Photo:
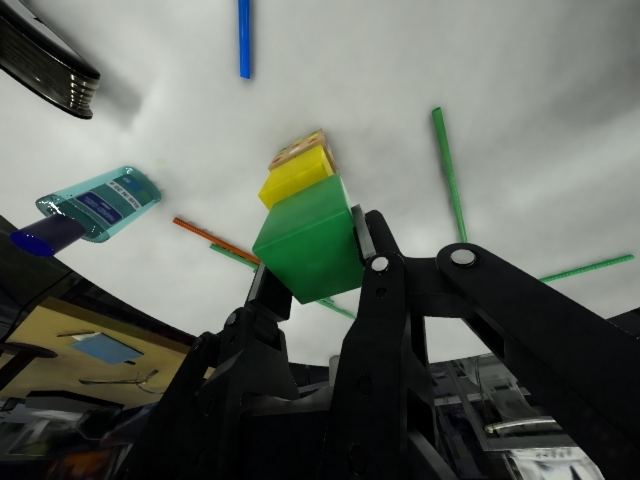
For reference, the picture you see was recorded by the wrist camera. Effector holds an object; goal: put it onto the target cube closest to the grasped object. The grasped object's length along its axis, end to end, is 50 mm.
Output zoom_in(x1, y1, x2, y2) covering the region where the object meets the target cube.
zoom_in(230, 80, 430, 280)
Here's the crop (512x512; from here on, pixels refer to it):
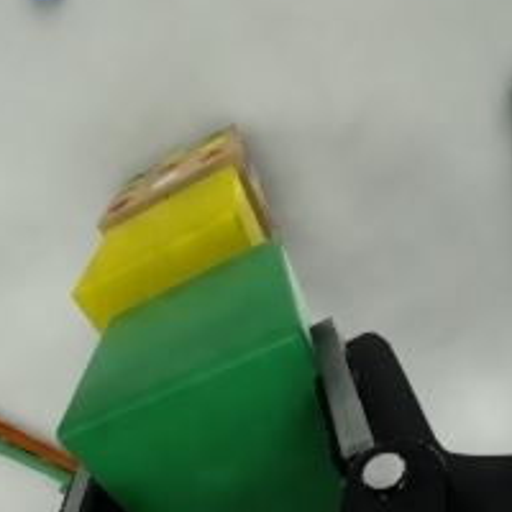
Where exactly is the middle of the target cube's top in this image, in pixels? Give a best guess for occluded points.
(193, 332)
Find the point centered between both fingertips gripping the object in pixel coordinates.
(225, 403)
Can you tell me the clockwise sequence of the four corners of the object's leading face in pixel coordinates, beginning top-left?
(107, 315), (276, 233), (341, 386), (195, 441)
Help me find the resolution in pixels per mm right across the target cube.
3.5
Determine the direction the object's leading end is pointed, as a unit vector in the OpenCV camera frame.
[0.00, -0.59, 0.81]
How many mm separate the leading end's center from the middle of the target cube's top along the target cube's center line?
4.8 mm
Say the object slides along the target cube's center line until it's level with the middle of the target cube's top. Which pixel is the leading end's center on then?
(230, 343)
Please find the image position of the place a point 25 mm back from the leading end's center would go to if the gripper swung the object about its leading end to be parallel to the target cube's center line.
(231, 408)
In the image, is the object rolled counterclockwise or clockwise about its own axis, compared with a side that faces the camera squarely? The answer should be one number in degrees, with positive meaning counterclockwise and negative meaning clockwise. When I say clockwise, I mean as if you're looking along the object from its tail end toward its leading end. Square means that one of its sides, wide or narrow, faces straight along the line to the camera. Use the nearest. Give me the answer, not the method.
27
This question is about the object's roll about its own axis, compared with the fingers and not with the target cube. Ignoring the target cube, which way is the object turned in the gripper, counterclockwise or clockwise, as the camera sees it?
It's turned clockwise in the gripper.
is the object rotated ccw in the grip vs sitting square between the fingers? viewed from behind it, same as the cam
no
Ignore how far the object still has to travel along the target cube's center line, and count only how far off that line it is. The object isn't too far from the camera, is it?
Yes, it is.
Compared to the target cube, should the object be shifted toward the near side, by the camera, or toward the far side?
Toward the near side, 3.0 mm.
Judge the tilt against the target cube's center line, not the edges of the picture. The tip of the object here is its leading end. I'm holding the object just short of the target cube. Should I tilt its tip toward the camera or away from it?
Toward the camera.
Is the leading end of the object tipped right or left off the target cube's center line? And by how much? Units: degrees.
1° right
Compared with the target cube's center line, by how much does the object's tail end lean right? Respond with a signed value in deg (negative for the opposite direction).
-1
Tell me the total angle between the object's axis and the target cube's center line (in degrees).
3
